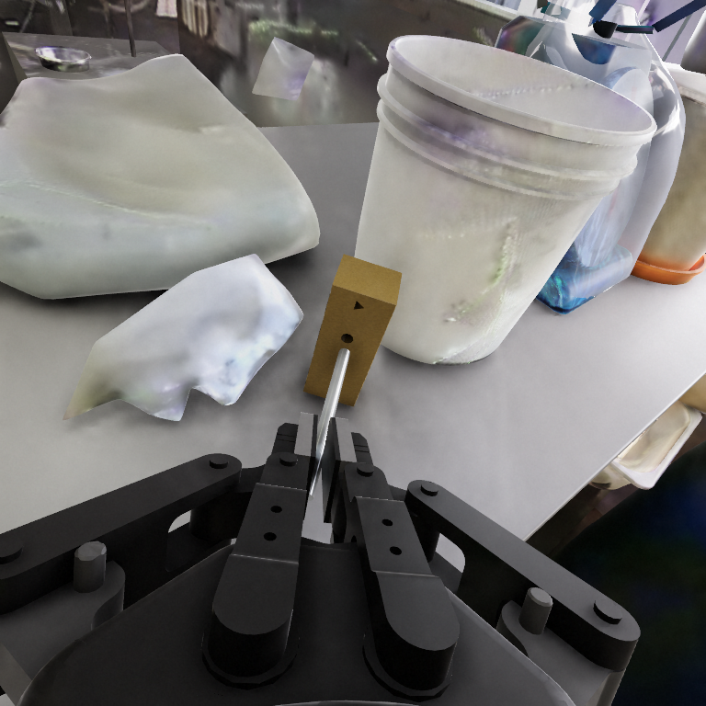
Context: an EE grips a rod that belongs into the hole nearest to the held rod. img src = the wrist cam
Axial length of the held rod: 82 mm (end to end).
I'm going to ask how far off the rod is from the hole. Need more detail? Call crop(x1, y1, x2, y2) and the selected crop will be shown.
crop(300, 300, 400, 400)
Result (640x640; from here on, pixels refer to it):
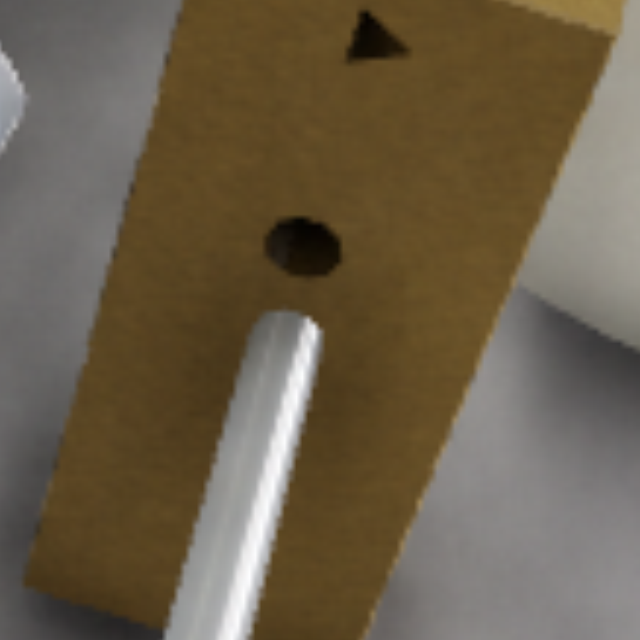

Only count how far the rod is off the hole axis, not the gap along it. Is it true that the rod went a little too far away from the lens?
Yes

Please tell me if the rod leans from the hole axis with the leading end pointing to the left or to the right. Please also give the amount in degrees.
0°

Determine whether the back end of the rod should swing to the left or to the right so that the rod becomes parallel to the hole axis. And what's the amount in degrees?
0°

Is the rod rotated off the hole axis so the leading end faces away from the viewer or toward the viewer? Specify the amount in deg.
Away, 2°
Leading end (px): x=287, y=337
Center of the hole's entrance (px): x=303, y=248
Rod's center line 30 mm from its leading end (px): x=213, y=609
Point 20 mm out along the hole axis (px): x=255, y=420
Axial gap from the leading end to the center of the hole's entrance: 6 mm
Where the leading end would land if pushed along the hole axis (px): x=300, y=290
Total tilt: 2°
